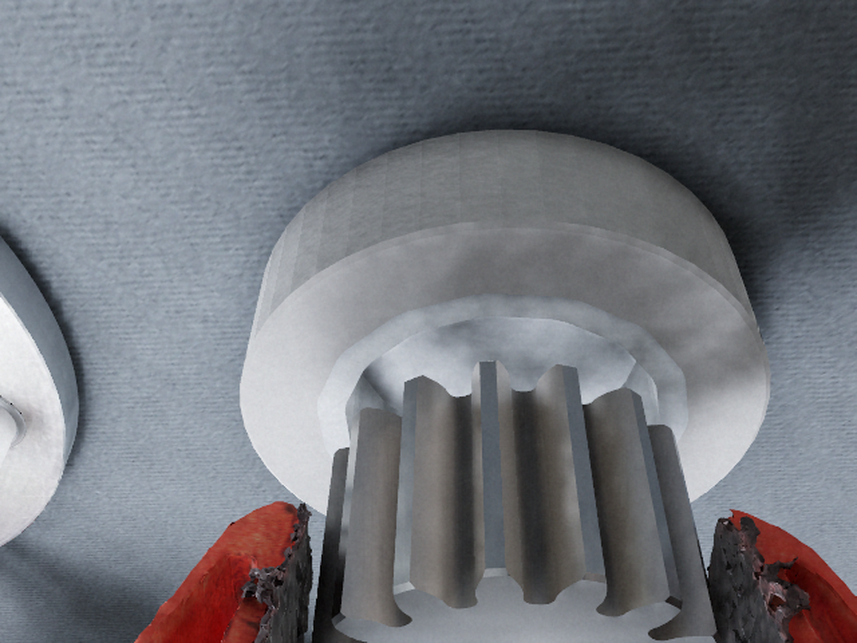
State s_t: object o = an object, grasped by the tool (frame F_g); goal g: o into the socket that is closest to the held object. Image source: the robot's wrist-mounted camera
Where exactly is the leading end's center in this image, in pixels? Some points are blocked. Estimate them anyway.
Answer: (504, 474)

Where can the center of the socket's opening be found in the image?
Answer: (501, 426)

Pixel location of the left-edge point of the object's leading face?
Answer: (335, 480)

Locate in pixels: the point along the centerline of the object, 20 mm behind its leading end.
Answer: (511, 627)

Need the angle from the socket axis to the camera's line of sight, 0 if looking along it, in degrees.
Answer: 52°

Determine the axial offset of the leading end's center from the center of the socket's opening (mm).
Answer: 13 mm

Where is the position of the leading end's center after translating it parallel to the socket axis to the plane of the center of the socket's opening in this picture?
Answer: (499, 392)

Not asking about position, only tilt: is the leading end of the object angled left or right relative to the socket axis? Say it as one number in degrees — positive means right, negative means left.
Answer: 0

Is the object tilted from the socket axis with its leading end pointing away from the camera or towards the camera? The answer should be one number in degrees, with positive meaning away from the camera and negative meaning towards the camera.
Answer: 1

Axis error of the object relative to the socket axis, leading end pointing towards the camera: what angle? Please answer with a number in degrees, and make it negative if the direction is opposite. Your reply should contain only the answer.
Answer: -1

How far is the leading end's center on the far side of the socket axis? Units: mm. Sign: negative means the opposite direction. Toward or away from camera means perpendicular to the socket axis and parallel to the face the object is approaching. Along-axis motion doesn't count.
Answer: -7

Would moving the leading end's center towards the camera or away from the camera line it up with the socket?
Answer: Away

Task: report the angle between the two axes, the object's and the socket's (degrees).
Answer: 1°
